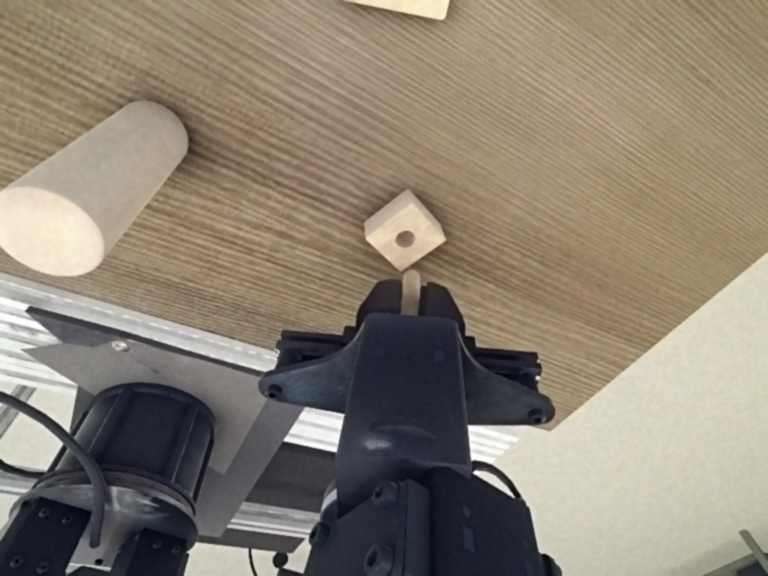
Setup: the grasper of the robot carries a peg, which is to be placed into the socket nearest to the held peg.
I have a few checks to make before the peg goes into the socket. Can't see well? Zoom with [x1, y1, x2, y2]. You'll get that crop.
[330, 210, 450, 330]
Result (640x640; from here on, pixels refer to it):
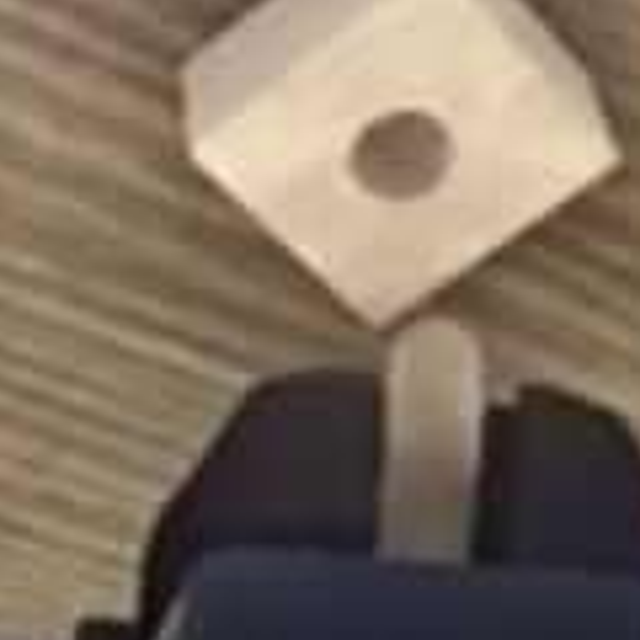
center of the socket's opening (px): (403, 158)
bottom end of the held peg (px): (435, 356)
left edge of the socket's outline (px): (352, 171)
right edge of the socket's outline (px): (453, 146)
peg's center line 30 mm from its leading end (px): (425, 527)
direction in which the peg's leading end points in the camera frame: [0.09, -0.52, 0.85]
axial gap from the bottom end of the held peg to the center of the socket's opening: 4.3 mm
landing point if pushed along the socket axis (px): (429, 330)

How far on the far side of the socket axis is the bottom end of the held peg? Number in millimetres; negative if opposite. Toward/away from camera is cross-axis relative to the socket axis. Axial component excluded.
20.5

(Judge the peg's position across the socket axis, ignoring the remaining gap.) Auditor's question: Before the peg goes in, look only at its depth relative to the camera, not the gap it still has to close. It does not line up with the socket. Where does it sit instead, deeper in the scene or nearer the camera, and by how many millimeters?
Deeper in the scene, 20.5 mm

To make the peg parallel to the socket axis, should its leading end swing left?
yes

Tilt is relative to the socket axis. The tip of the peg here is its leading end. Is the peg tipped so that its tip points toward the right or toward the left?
Its tip points toward the right.

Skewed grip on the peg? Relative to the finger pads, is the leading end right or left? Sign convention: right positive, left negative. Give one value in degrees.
0

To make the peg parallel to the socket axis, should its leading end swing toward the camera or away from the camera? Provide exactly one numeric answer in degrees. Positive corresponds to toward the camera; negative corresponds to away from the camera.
8

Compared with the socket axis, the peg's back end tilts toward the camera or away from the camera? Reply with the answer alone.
toward
